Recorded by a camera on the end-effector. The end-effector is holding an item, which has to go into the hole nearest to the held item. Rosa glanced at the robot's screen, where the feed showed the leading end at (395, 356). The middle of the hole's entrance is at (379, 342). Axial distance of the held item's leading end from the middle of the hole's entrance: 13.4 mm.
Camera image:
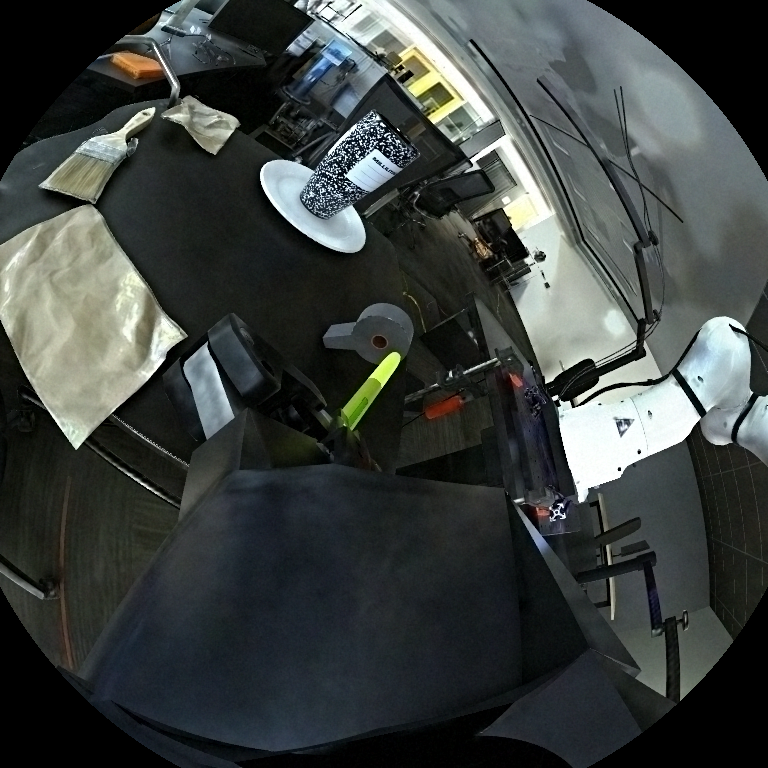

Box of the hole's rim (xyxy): [372, 335, 386, 348]
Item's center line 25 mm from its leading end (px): (385, 369)
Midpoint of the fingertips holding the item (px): (337, 434)
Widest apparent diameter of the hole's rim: 15 px
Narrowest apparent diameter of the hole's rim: 12 px
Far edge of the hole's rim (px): (377, 347)
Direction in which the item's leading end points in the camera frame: [0.35, -0.48, 0.81]
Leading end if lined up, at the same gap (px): (375, 350)
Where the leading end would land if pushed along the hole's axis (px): (398, 347)

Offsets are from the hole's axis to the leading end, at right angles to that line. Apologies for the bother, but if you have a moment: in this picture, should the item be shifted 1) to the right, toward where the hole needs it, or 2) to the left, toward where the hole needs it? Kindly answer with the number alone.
2

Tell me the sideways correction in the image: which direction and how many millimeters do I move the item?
Left, 18 mm

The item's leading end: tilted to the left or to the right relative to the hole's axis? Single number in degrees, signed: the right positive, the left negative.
10

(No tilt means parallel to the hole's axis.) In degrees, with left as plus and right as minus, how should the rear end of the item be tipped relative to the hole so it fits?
-10°

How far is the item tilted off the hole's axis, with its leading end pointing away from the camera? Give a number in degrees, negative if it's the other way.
9

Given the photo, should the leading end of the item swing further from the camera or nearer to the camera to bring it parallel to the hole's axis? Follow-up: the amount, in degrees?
Nearer, 9 degrees
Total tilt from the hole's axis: 13 degrees
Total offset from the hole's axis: 18 mm
